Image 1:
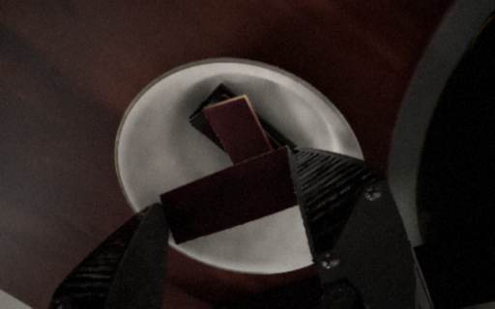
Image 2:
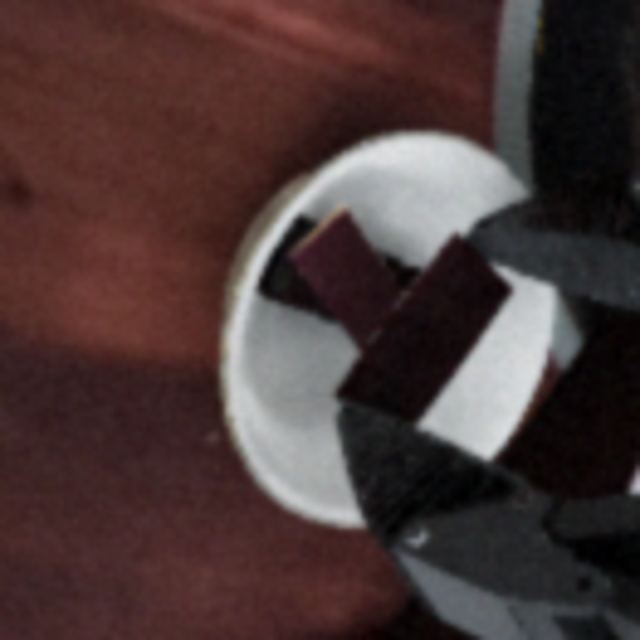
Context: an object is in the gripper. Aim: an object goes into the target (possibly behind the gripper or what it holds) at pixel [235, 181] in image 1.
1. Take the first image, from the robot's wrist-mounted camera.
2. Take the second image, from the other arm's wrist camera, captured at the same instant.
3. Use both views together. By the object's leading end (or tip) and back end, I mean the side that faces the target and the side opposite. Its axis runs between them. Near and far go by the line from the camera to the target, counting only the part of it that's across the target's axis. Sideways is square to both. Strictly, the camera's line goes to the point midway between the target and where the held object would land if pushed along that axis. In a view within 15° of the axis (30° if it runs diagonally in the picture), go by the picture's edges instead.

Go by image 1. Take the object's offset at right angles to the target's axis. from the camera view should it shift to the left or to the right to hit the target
to the left

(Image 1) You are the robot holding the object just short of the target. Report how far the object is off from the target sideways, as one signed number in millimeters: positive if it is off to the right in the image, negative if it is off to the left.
+1 mm

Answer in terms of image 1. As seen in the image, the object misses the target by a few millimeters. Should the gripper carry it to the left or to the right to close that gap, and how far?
To the left, 1 mm

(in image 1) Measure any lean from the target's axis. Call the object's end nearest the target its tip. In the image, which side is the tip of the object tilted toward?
Right

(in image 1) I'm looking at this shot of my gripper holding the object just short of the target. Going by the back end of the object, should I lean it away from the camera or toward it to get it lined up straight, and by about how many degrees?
Away from the camera, 26°
